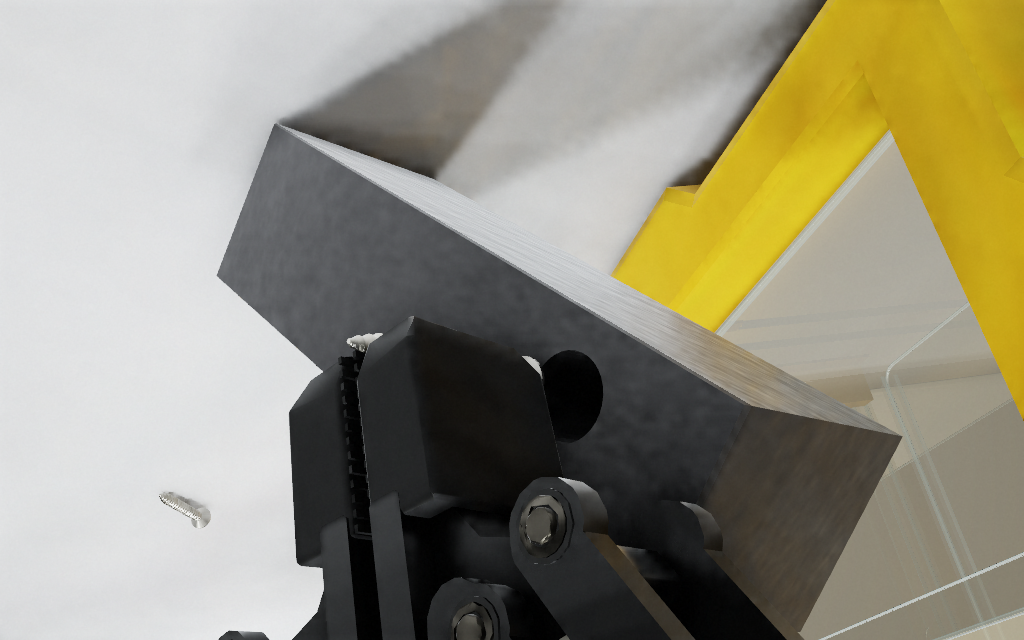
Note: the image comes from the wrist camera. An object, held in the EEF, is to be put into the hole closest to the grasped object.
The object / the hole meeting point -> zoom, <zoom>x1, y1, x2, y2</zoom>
<zoom>290, 220, 680, 610</zoom>
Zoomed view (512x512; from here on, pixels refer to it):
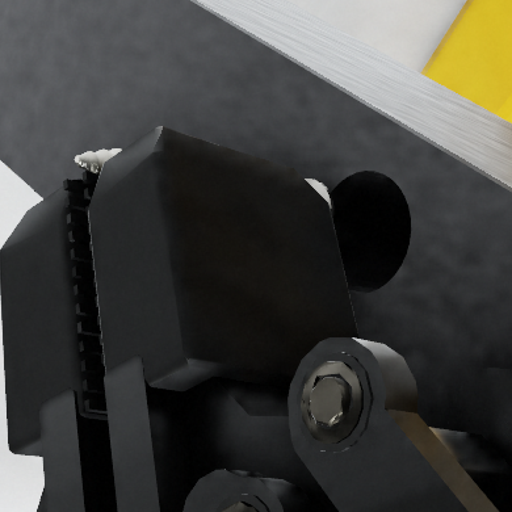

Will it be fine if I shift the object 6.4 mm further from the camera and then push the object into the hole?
Not yet. That move goes the wrong way. Swing the object's tail end 3° toward the bottom of the picture, pivoting on its leading end. Shift the object 6.4 mm nearer to the camera. Then guide it straight in.

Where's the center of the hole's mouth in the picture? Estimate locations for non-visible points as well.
(362, 231)

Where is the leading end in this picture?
(306, 217)

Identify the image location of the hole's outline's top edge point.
(373, 170)

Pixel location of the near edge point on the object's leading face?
(334, 222)

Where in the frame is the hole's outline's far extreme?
(318, 223)

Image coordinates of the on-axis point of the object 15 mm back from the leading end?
(179, 185)

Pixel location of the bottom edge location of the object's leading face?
(298, 255)

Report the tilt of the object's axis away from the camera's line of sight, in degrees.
43

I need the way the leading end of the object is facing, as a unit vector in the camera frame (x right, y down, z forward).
[0.67, 0.21, 0.71]

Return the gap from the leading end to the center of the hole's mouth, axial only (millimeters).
0.3

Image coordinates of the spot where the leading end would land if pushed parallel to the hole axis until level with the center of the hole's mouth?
(308, 217)

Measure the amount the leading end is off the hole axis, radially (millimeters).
6.4
